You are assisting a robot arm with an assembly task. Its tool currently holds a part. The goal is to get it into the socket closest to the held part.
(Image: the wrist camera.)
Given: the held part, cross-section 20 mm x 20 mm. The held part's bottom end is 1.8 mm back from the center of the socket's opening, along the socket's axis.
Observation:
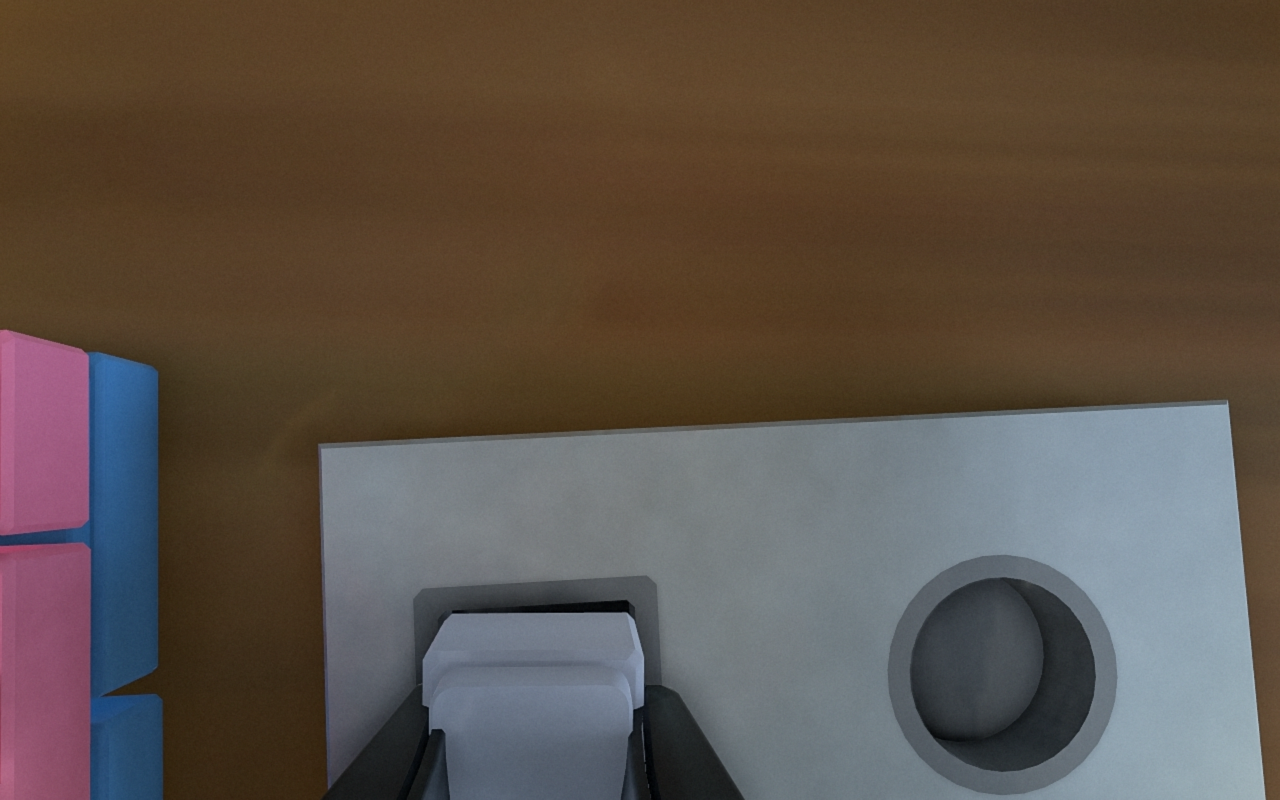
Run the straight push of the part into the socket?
No. Swing the part's back end 5 degrees toward the top of the picture, pivoting on its leading end. Roll it 3 degrees anticlockwise, as seen from its back end. Then slide it straight in.
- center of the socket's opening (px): (540, 705)
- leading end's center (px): (539, 706)
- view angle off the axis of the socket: 13 degrees
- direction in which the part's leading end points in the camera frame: [-0.07, -0.01, 1.00]
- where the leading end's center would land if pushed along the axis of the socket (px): (539, 702)
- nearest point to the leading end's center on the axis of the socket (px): (540, 709)
